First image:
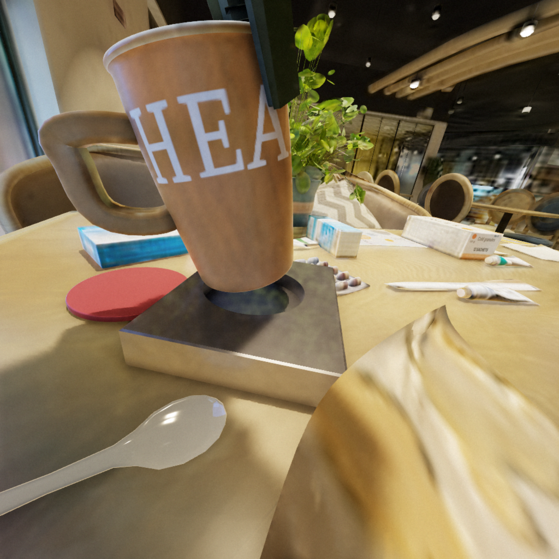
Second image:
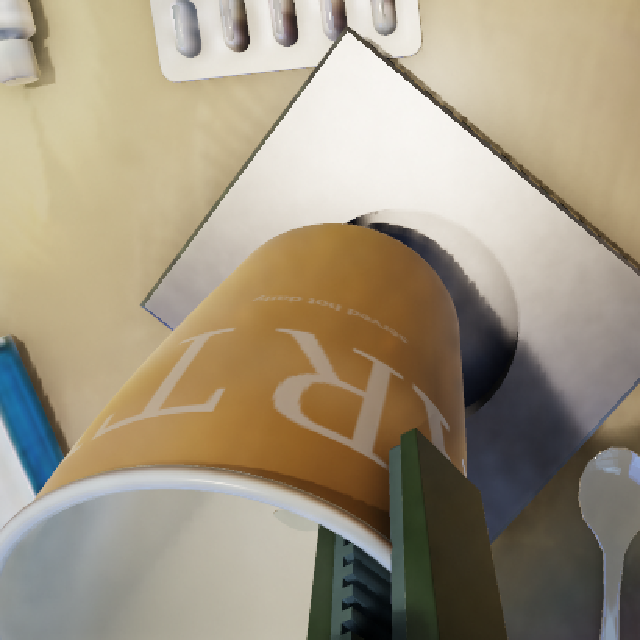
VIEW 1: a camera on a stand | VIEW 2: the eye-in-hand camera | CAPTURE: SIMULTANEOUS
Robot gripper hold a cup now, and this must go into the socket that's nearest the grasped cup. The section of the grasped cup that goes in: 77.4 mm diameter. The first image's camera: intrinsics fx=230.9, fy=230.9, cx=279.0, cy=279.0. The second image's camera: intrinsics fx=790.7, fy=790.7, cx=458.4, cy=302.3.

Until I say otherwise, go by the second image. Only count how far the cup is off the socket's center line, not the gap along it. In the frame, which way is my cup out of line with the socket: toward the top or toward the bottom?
top
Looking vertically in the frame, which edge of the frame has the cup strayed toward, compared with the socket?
The top edge
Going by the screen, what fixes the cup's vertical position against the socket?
Bring it lower
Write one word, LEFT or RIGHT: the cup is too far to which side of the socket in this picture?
LEFT
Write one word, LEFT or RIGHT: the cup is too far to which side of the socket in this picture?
LEFT
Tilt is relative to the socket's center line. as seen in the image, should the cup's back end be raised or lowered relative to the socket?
it should be raised.
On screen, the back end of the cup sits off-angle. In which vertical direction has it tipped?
Down
